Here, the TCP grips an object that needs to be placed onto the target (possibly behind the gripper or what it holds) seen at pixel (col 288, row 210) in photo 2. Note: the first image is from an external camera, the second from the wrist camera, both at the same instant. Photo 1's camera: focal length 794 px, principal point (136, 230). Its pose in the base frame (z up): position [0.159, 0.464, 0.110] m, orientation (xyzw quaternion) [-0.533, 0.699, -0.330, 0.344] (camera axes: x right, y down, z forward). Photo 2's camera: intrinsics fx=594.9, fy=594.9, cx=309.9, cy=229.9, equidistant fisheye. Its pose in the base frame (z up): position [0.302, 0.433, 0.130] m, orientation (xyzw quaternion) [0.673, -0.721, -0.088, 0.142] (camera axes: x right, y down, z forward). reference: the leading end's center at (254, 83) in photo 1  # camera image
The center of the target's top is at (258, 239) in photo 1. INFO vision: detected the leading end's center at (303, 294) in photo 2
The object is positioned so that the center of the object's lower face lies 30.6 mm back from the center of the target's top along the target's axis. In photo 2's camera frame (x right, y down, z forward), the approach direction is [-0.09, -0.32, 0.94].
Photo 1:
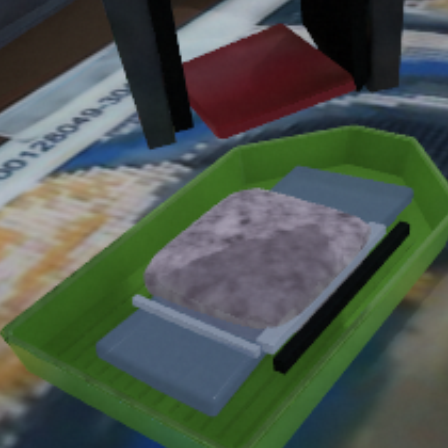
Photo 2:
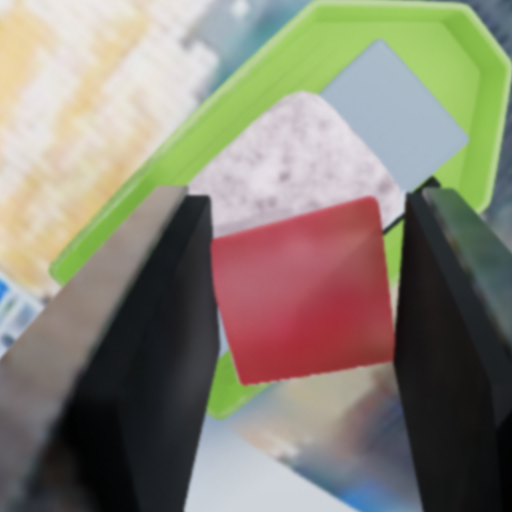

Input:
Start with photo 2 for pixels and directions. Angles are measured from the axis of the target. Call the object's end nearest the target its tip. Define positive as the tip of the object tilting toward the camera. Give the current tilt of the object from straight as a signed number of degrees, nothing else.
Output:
3

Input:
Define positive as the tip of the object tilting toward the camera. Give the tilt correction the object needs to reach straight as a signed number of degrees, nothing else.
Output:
-3

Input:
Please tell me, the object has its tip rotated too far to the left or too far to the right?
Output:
Too far to the right.

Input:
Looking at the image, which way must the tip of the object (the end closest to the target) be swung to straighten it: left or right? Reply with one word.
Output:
left

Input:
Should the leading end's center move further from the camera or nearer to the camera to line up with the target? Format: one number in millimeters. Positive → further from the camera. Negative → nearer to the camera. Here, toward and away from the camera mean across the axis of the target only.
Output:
-2.2

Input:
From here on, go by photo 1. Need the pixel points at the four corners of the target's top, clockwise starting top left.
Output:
(138, 262), (243, 179), (374, 216), (276, 317)

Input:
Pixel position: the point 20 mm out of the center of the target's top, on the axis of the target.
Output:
(252, 138)

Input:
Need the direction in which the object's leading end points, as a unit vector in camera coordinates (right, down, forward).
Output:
[0.19, 0.77, 0.61]

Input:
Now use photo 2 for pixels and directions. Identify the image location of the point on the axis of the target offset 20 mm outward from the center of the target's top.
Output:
(295, 250)

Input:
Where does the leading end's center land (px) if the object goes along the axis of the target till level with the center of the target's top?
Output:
(290, 222)

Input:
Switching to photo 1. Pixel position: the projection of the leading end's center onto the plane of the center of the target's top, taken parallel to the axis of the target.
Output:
(262, 245)
